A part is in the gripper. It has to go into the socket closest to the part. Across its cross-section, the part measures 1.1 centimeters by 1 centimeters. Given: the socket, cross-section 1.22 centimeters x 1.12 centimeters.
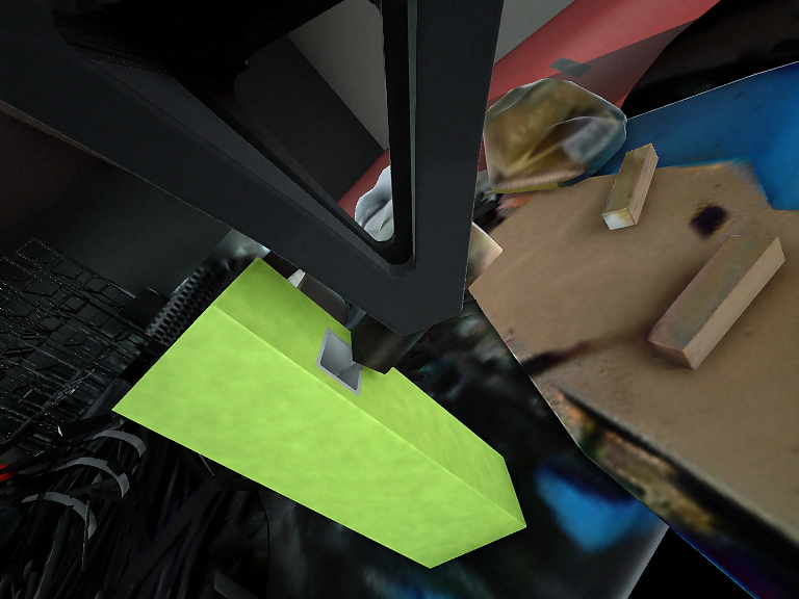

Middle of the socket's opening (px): (342, 360)
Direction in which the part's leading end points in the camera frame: [-0.61, 0.71, 0.35]
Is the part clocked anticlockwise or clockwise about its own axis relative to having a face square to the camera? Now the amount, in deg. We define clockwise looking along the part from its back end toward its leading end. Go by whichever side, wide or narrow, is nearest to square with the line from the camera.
Anticlockwise, 31°
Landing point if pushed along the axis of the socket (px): (357, 360)
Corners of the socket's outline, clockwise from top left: (329, 331), (361, 357), (356, 391), (319, 364)
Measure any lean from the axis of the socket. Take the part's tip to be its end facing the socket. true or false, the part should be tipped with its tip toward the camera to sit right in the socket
true
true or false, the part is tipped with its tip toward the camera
false
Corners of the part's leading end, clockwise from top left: (349, 331), (380, 346), (385, 376), (351, 361)
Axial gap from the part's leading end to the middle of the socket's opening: 0.35 cm
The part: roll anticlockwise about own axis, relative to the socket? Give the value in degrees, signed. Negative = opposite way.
9
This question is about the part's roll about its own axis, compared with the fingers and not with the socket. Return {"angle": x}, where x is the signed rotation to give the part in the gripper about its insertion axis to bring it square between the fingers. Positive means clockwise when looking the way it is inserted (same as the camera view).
{"angle": 8}
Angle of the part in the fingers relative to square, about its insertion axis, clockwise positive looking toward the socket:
-8°
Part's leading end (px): (367, 353)
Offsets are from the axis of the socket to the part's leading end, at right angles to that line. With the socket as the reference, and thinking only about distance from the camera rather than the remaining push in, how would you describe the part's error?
Further from the camera than the target
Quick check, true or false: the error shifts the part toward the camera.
False
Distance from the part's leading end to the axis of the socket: 0.59 cm
